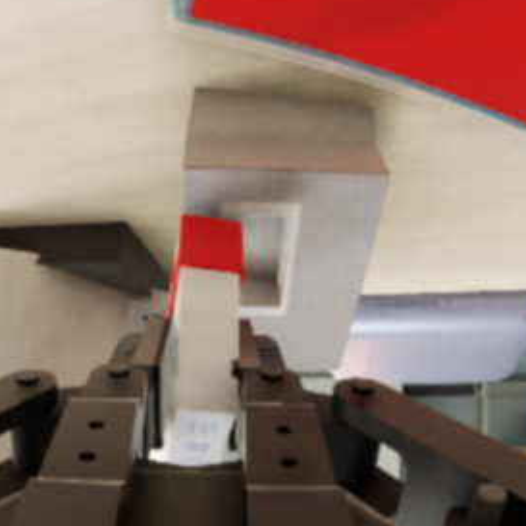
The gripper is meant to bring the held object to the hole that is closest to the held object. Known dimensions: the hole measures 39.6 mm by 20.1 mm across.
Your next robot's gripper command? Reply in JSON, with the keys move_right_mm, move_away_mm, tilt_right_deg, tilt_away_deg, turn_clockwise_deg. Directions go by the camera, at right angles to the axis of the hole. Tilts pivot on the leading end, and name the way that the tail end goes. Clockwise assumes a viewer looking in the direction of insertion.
{"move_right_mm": 17.1, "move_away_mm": 3.9, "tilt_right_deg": 0, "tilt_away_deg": -1, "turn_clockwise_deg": -9}
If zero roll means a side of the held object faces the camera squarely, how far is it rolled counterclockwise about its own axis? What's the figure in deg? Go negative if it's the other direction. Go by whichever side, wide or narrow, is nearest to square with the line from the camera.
-7
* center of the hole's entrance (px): (256, 263)
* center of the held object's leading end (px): (202, 264)
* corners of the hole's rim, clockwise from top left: (227, 213), (293, 214), (280, 307), (223, 306)
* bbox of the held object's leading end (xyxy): [167, 212, 242, 309]
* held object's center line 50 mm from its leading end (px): (198, 396)
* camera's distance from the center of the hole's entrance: 17.6 cm
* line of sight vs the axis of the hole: 41°
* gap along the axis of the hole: 4.2 mm
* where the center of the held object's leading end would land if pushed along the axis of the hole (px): (202, 256)
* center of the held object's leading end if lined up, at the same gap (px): (256, 272)
